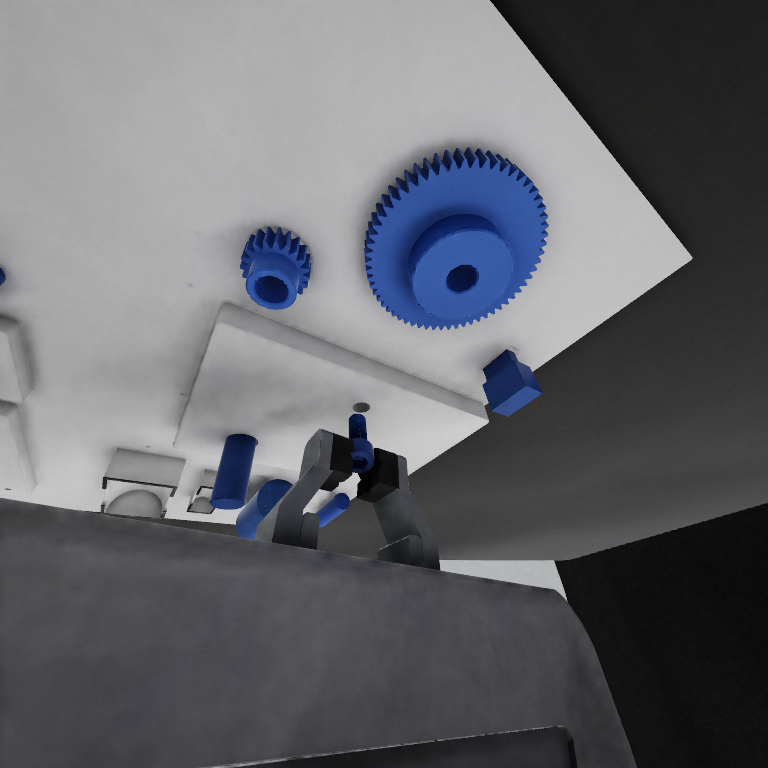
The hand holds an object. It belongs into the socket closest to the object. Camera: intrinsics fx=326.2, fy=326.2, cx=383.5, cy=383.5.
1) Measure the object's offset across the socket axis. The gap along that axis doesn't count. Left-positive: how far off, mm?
2 mm

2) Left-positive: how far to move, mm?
-2 mm

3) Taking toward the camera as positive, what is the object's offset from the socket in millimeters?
5 mm

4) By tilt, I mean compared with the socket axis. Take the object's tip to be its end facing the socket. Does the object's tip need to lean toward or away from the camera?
It needs to lean toward the camera.

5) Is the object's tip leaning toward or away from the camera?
It's leaning away from the camera.
